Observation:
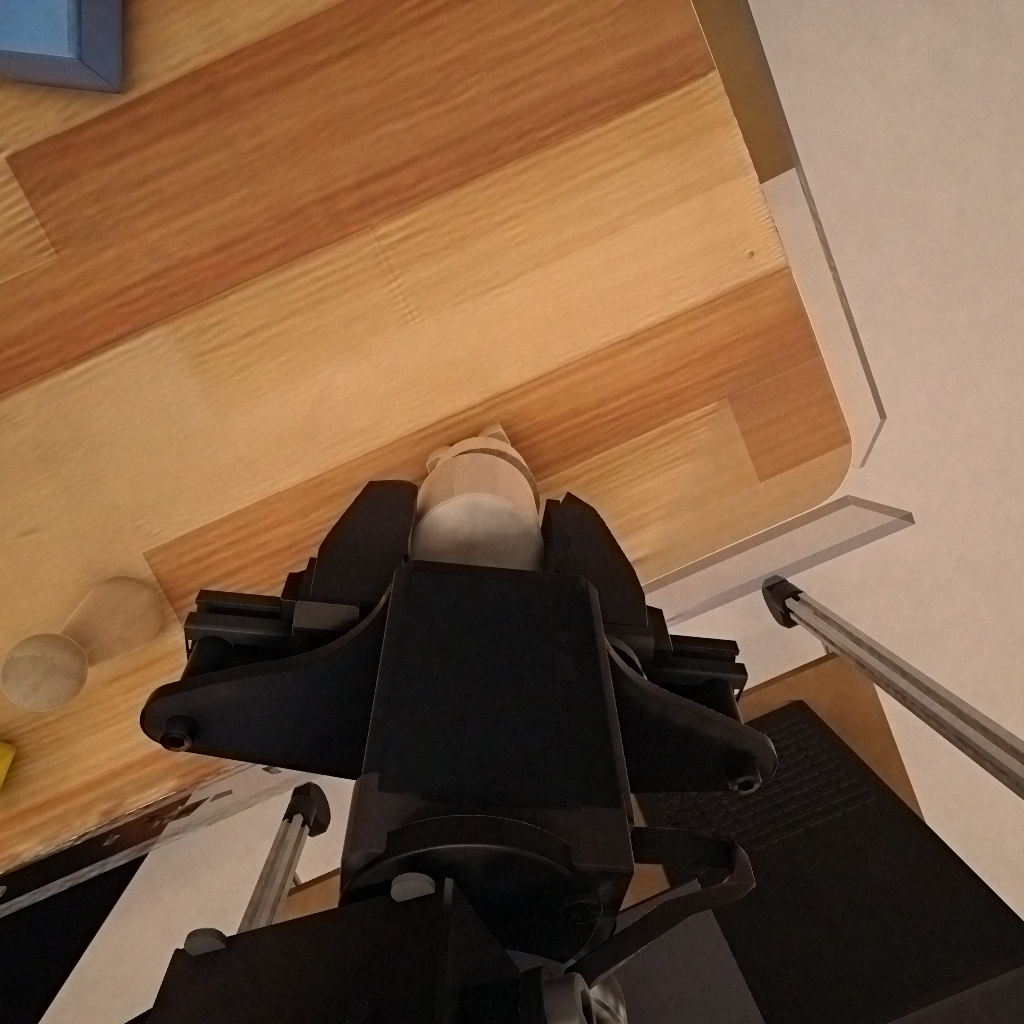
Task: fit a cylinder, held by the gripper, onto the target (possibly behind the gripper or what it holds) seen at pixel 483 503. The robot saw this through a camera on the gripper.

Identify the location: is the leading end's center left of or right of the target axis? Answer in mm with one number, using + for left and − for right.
+2.0

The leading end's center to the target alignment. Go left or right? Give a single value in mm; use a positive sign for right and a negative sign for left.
+2.0

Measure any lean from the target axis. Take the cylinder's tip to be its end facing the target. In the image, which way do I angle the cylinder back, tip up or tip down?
Tip down

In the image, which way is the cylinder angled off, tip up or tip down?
Tip up

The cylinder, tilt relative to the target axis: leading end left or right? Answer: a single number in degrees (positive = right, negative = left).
0

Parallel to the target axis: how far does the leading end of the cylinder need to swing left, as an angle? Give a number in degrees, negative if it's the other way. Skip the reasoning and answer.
0
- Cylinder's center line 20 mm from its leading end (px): x=476, y=539
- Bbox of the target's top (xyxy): [426, 447, 540, 559]
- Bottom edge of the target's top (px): x=484, y=559
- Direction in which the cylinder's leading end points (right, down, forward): [-0.05, -0.35, 0.94]
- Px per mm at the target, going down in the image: 3.9
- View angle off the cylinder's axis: 20°
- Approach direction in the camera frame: [-0.05, -0.18, 0.98]

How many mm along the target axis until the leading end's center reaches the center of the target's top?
Unclear from nearly end-on: probably 0 to 18 mm. A look from the side would help.
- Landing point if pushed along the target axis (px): x=475, y=504
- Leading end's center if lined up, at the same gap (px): x=484, y=507
